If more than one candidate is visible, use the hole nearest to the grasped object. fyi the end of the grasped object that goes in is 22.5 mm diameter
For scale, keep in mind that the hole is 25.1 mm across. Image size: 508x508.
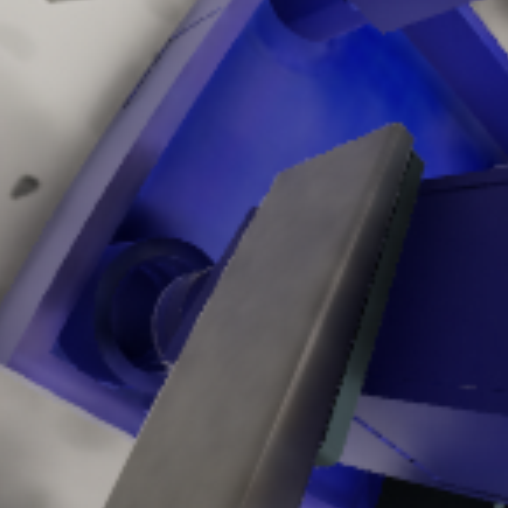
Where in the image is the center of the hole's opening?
(166, 315)
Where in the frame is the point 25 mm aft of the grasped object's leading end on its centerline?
(268, 330)
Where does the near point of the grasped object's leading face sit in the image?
(148, 323)
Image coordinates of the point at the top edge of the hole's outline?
(168, 254)
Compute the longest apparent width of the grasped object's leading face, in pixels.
104
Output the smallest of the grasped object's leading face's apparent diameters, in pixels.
89
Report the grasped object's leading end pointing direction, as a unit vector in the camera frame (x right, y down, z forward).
[-0.67, -0.01, 0.74]
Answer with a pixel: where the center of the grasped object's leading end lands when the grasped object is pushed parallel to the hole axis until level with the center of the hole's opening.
(176, 324)
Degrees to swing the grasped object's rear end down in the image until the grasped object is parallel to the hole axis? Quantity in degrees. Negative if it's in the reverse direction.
-1
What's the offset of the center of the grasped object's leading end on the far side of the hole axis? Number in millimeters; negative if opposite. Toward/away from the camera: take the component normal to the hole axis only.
2.5
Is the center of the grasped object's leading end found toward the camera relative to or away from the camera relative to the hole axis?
away
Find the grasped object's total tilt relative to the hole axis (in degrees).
1
